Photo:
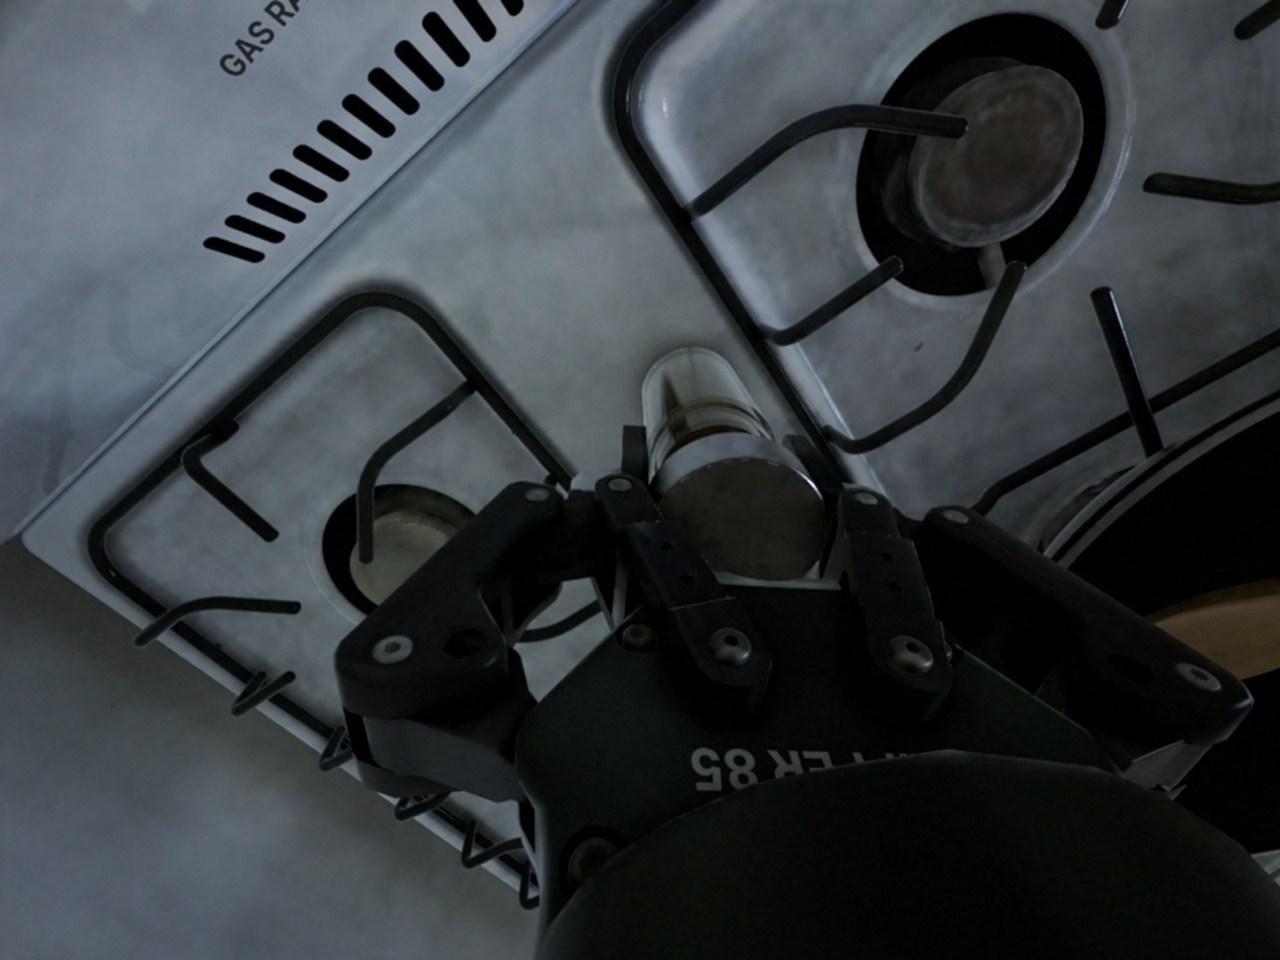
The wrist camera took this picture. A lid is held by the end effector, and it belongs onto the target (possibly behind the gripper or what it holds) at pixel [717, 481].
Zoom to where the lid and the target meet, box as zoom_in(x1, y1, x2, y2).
zoom_in(560, 270, 840, 550)
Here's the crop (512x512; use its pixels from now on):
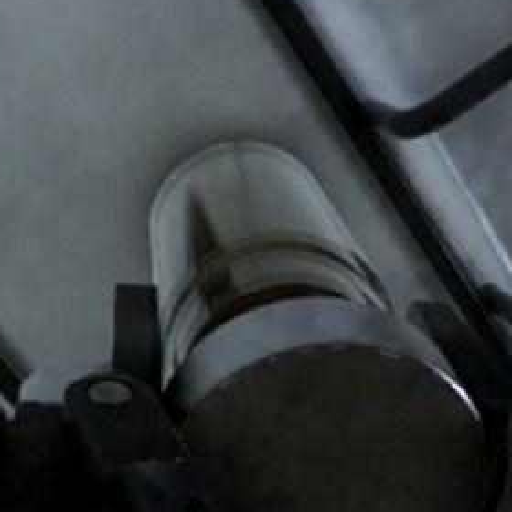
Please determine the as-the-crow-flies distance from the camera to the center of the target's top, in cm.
16.5 cm
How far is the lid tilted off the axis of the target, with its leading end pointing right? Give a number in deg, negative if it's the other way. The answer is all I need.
0
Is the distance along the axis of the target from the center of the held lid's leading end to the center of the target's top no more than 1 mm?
no
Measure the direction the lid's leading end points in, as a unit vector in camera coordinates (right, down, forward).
[-0.03, -0.47, 0.88]
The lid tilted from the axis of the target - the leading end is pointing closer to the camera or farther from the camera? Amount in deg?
closer, 3°
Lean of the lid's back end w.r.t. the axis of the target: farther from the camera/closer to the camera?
farther
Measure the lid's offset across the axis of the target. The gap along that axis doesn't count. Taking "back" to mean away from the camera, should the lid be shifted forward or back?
back
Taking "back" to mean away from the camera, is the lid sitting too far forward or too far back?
too far forward
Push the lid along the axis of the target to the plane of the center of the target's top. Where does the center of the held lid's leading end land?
(286, 377)
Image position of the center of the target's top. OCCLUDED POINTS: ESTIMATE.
(287, 386)
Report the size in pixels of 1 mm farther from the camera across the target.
5.4
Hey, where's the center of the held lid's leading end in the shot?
(305, 438)
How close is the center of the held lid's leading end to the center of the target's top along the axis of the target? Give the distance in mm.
21 mm
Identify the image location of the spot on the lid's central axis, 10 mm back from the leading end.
(317, 476)
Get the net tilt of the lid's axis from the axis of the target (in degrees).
3°
